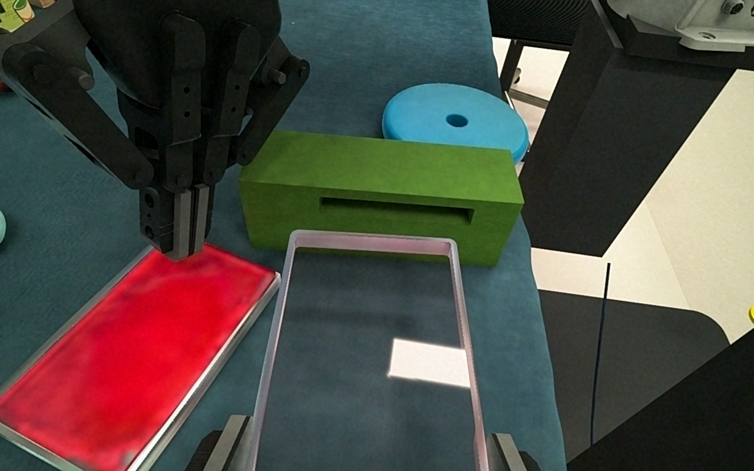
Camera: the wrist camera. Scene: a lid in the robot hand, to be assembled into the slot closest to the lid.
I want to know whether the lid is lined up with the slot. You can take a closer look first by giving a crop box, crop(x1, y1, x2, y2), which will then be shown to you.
crop(140, 11, 600, 471)
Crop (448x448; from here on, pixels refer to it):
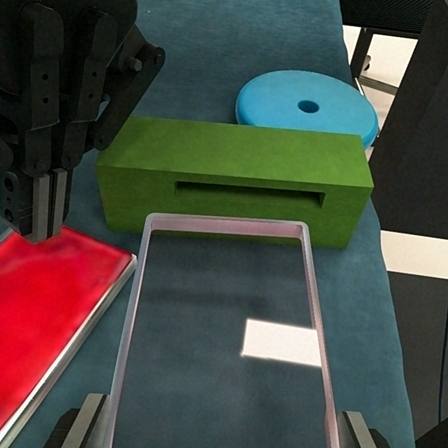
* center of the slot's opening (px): [249, 195]
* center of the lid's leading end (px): [227, 223]
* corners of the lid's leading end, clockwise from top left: [149, 211], [305, 220], [301, 235], [150, 226]
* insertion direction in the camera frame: [0.04, -0.74, 0.67]
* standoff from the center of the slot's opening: 22 mm
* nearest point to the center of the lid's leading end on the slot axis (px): [249, 225]
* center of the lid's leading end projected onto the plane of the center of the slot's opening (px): [228, 193]
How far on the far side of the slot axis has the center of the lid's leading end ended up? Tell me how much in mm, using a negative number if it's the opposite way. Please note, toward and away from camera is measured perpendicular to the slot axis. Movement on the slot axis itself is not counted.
-1
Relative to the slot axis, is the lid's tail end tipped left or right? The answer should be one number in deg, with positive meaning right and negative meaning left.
+1
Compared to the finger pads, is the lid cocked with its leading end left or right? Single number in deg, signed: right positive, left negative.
-2
